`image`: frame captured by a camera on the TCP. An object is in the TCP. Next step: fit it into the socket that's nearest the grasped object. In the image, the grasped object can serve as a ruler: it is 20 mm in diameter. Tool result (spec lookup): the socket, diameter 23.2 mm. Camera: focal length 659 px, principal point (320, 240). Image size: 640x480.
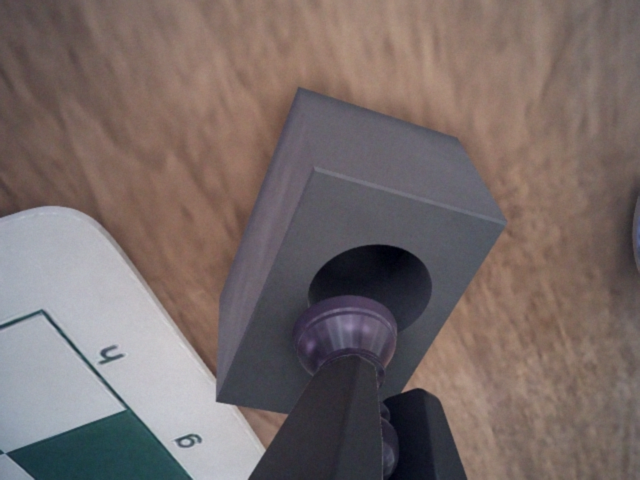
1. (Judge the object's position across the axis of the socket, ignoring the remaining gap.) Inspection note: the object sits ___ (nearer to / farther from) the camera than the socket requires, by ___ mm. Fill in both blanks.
Farther from, 7.3 mm

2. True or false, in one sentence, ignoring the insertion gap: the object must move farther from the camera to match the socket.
False, it must not move farther from the camera.

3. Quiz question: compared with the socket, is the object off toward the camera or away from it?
Away from it

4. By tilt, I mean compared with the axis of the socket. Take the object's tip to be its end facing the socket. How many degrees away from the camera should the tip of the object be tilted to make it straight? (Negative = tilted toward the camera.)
2.3°

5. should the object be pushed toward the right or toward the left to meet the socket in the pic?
toward the right

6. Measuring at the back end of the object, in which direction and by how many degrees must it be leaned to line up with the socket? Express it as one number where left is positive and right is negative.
-2.1°
